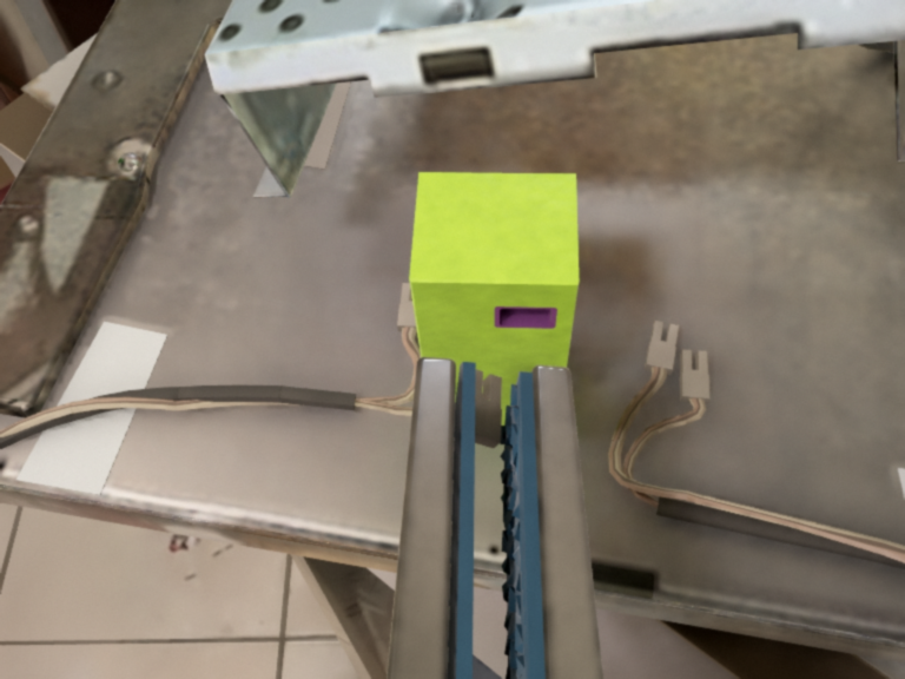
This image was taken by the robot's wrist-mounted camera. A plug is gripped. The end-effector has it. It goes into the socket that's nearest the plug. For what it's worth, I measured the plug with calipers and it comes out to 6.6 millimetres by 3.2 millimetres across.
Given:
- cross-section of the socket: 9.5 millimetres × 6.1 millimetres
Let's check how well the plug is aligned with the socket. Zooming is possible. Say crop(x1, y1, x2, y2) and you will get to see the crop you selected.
crop(370, 250, 580, 460)
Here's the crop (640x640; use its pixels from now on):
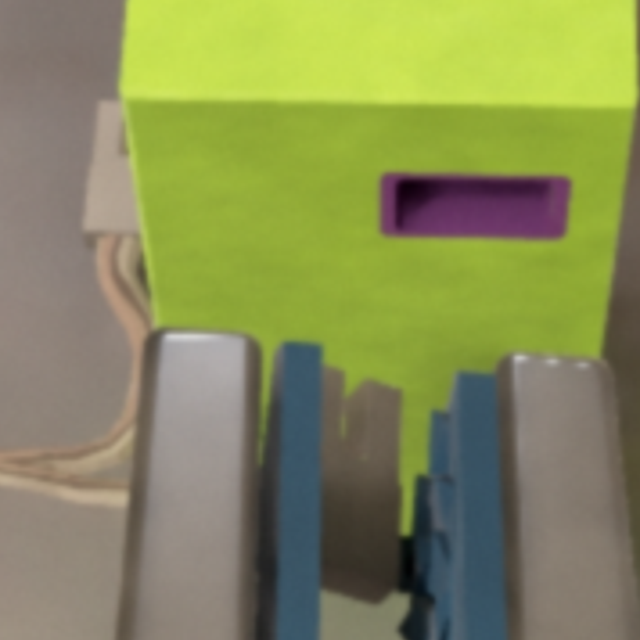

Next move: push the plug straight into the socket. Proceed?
Not yet. Tilt the plug's rear end 5° to the far side, pivoting on its leading end. Roll it 29° counterclockwise, as seen from its rear end. Move the plug 0.75 cm right. Then guide it straight in.

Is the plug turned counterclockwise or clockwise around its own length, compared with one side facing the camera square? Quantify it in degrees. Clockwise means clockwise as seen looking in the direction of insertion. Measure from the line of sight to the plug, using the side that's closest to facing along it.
clockwise, 27°

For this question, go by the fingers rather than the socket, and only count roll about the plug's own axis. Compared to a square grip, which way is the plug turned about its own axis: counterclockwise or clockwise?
clockwise

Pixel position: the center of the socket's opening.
[473, 206]

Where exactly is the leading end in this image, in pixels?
[345, 384]

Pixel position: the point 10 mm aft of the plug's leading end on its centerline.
[338, 532]

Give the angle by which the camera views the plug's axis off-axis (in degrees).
57°

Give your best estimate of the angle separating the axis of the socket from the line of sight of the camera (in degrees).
58°

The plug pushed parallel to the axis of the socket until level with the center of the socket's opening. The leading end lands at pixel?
[351, 204]

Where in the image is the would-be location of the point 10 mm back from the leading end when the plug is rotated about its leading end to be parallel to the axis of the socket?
[339, 539]
